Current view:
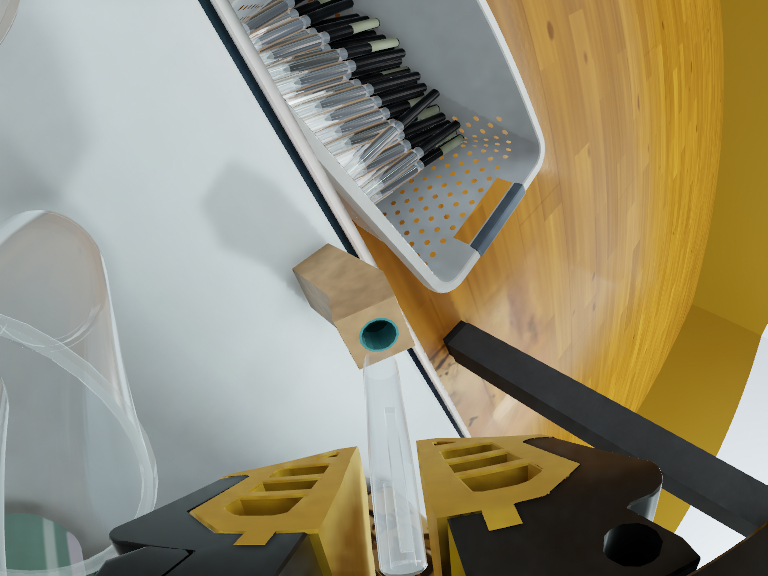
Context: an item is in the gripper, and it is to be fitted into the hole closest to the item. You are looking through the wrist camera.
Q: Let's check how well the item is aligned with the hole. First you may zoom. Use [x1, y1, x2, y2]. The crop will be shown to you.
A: [320, 270, 510, 460]
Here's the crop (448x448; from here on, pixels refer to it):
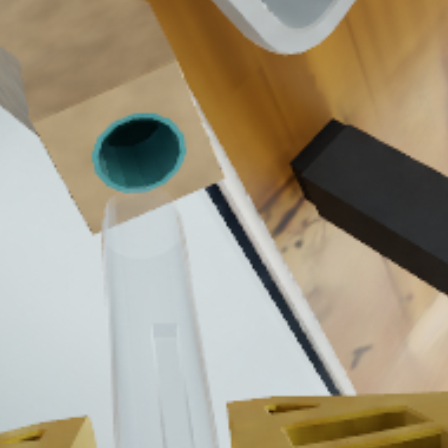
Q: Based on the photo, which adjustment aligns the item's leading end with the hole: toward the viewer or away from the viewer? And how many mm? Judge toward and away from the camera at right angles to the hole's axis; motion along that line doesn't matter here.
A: 3.4 mm toward
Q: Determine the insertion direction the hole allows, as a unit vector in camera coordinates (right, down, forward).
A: [-0.20, -0.44, 0.87]
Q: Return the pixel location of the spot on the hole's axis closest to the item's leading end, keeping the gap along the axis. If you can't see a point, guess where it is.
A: [152, 191]
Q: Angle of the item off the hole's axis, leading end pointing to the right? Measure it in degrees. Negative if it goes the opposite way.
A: 8
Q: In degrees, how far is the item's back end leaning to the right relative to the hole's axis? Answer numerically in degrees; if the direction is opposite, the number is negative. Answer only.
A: -8
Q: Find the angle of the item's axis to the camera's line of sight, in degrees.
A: 40
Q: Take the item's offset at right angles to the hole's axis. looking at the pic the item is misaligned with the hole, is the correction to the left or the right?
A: to the right
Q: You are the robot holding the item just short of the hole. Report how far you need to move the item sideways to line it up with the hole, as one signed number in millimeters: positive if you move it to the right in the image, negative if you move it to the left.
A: +2.7 mm
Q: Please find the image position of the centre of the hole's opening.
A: [139, 154]
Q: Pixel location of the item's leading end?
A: [141, 214]
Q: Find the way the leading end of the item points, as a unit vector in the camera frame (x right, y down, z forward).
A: [-0.08, -0.48, 0.87]
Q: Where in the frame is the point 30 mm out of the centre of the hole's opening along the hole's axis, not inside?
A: [186, 283]
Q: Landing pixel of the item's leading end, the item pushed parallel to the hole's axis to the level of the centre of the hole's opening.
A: [128, 177]
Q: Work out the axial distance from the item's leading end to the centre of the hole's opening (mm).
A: 9.7
